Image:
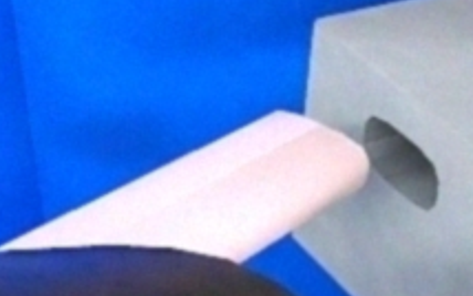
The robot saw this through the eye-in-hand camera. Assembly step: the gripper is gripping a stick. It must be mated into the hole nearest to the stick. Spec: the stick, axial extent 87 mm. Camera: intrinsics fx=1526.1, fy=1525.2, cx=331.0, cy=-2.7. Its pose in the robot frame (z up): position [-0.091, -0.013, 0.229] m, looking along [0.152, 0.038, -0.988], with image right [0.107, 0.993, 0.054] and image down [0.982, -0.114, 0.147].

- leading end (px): (324, 145)
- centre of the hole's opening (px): (399, 162)
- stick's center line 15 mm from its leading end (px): (241, 191)
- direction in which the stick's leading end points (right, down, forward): [0.49, -0.19, 0.85]
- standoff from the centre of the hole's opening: 7.8 mm
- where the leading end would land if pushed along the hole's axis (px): (389, 128)
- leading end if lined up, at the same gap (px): (335, 180)
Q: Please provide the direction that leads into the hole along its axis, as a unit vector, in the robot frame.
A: [0.00, 0.86, -0.50]
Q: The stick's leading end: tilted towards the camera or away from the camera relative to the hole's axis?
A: away
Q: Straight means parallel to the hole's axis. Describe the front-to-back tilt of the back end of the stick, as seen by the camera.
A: Leaning toward the camera
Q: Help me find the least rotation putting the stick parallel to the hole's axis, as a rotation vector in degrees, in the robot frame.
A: [27, 0, 0]
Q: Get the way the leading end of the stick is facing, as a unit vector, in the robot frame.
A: [-0.01, 0.54, -0.84]
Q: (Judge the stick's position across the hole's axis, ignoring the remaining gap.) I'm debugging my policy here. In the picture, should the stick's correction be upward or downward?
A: Downward
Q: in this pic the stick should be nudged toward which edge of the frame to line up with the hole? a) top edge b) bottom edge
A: b
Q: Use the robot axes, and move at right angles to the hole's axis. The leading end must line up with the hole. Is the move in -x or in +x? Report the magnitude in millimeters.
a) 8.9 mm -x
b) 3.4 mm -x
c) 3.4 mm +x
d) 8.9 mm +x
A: c
